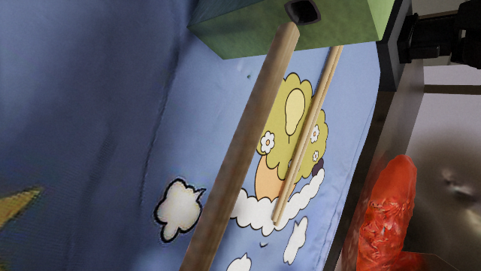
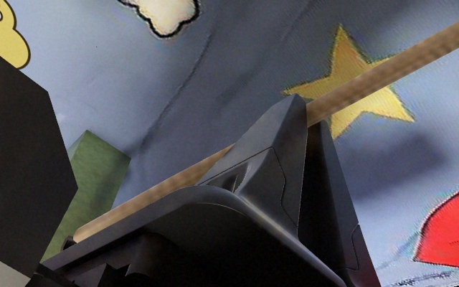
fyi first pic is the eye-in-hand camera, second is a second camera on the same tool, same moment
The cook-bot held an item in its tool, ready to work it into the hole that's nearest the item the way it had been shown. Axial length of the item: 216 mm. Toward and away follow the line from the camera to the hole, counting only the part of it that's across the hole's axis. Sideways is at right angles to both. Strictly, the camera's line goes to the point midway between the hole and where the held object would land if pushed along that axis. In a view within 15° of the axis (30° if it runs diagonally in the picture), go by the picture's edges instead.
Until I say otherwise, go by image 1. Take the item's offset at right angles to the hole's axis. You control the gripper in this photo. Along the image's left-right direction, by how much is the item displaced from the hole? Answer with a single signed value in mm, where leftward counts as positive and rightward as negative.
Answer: +1.9 mm
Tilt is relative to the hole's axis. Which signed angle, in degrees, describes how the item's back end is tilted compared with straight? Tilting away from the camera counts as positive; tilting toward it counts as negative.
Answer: -5.9°
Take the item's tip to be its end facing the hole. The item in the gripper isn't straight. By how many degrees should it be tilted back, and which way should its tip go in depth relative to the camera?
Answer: 5.9°, tip toward the camera
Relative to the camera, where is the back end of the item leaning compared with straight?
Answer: Toward the camera
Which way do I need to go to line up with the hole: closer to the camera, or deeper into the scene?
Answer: Closer to the camera.
